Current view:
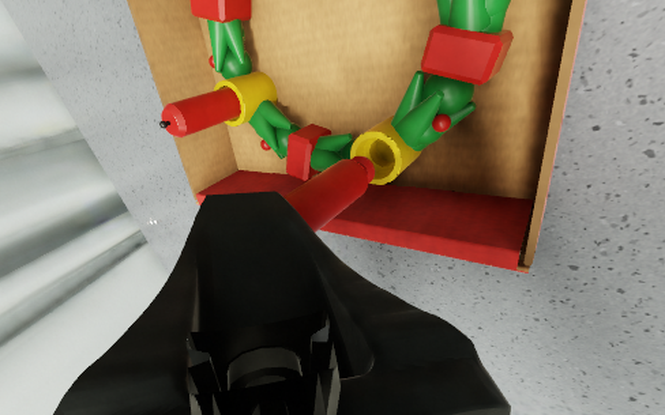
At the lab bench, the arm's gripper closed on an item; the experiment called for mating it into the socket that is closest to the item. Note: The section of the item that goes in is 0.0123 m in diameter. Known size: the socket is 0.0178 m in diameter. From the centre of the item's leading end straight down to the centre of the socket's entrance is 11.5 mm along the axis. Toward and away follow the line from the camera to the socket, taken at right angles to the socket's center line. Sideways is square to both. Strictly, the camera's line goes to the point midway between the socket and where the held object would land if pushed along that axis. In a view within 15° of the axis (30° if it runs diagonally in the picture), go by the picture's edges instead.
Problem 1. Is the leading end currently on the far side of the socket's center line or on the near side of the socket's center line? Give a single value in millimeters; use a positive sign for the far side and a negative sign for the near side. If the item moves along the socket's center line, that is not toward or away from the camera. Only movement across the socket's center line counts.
-0.4
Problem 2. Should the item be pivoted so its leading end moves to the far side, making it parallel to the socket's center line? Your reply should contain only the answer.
Yes
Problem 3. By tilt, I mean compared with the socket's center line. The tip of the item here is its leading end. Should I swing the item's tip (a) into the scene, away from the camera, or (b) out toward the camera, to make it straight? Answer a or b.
a
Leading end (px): (363, 168)
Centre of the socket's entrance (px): (374, 159)
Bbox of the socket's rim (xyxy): [355, 138, 394, 179]
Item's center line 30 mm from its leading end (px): (320, 199)
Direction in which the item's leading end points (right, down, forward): [0.63, -0.48, 0.61]
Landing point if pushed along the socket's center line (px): (375, 159)
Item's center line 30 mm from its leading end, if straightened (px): (323, 199)
